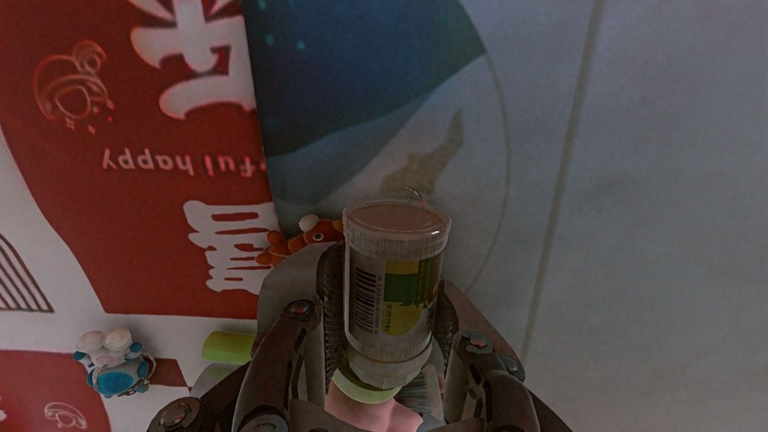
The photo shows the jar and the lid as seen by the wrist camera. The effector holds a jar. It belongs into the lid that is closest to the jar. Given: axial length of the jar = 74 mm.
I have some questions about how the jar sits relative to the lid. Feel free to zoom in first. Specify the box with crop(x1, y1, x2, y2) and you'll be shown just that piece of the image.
crop(230, 102, 560, 432)
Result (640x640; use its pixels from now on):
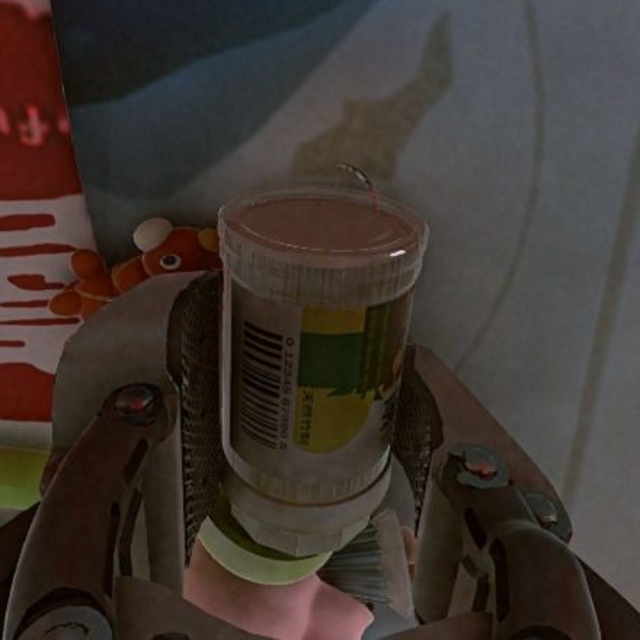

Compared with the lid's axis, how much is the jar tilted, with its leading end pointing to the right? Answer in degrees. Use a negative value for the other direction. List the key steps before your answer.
Leading end at (301, 486)
50 mm back along its center line: (315, 316)
If it were straight, that would be at (367, 328)
The difference has a component of 53.6 px to the left
At about 4.6 px/mm, that's 53.6 / 4.6 = 11.7 mm
Its back end leans asin(11.7 / 50) = 14° that way, so its leading end points to the right
So: +14

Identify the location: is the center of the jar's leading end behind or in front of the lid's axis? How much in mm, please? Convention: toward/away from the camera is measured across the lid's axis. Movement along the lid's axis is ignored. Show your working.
Leading end at (301, 486), lid at (275, 480)
Gap along the axis ≈ 6.6 mm
Pushed straight in, it lands at (293, 504)
Its miss has a component of 13.5 px toward the viewer
Scale that way ≈ 3.12 px/mm
Offset = 13.5 / 3.12 = 4.3 mm
So: 4.3 mm in front

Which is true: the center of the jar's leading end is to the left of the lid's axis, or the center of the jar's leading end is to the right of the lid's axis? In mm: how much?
6.8 mm right
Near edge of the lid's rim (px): (248, 541)
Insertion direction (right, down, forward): [-0.29, 0.88, 0.37]
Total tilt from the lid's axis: 14°
